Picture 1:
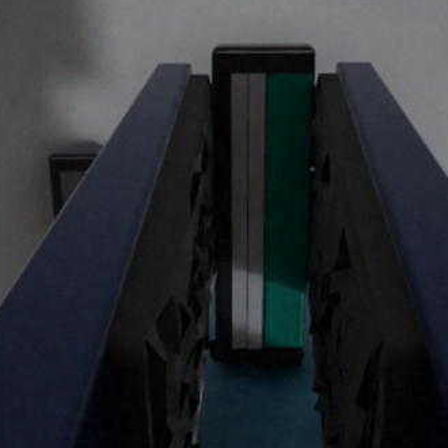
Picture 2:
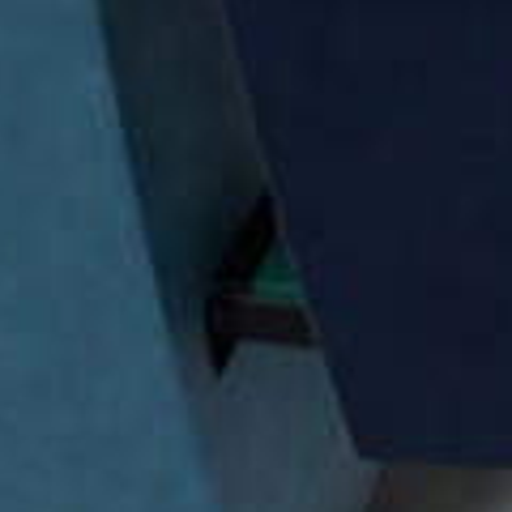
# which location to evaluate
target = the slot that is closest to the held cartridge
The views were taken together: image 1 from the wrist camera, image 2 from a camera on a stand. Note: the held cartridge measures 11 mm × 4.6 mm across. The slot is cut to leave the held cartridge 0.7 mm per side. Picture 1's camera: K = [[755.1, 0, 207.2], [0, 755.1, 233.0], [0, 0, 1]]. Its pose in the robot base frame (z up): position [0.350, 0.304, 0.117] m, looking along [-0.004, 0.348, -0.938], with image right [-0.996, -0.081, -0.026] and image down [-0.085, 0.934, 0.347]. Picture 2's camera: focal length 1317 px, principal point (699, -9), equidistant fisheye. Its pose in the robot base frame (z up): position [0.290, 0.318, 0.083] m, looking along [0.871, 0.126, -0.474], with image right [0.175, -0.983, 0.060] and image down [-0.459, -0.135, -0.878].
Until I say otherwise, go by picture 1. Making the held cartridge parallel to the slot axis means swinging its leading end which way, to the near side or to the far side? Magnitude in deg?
near side, 2.3°
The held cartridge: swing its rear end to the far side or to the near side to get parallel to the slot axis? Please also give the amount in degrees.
far side, 2.3°
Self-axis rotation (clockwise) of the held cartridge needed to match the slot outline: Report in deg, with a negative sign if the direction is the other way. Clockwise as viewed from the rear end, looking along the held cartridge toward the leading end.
-2.4
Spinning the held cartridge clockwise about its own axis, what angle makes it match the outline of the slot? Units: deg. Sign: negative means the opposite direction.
-2.4
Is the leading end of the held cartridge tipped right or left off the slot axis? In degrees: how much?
right, 0.5°
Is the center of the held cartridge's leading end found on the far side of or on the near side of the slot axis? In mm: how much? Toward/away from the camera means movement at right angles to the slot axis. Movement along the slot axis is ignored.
near side, 2.3 mm
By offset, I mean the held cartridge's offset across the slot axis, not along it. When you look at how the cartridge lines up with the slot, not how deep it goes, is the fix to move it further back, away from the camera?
Yes
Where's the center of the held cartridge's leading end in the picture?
(259, 357)
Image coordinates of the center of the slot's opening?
(257, 350)
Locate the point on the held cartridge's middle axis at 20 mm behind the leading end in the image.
(261, 208)
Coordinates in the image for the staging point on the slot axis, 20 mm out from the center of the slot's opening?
(259, 202)
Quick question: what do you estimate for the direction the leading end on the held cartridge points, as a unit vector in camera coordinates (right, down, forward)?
[0.02, 0.92, 0.38]
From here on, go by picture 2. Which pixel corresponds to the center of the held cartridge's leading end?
(243, 254)
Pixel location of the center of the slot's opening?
(245, 280)
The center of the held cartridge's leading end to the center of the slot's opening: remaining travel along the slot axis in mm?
0.3 mm
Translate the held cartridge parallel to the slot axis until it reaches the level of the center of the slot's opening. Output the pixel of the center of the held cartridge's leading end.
(238, 253)
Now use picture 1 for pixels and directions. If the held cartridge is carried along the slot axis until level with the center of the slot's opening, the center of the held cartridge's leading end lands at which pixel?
(259, 359)
